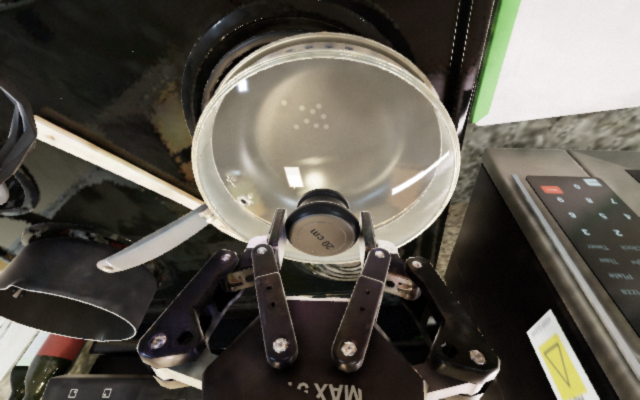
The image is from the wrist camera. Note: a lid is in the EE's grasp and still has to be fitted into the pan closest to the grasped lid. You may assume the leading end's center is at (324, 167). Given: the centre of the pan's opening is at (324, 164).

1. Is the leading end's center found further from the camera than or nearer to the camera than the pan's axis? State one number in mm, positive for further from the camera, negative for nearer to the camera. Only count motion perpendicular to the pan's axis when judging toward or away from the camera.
-3.5
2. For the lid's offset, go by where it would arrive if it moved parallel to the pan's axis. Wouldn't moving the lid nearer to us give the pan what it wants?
No
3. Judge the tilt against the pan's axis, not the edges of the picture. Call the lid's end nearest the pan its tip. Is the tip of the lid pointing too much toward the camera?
No
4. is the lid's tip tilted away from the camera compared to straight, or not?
yes
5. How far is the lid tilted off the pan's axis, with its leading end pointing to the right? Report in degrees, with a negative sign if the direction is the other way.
0
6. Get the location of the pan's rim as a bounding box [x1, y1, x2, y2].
[207, 38, 443, 233]
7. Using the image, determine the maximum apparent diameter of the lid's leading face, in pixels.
232
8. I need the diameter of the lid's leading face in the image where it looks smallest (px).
195
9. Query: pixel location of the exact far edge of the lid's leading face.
(322, 238)
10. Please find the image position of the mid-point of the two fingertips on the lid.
(322, 218)
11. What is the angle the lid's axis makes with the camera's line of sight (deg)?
36
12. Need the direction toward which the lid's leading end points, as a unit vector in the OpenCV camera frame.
[0.04, -0.68, 0.73]
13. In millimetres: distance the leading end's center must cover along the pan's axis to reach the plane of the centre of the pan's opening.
8.6 mm
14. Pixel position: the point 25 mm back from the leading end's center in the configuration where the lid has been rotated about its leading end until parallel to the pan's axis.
(324, 186)
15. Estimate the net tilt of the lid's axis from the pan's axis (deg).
3
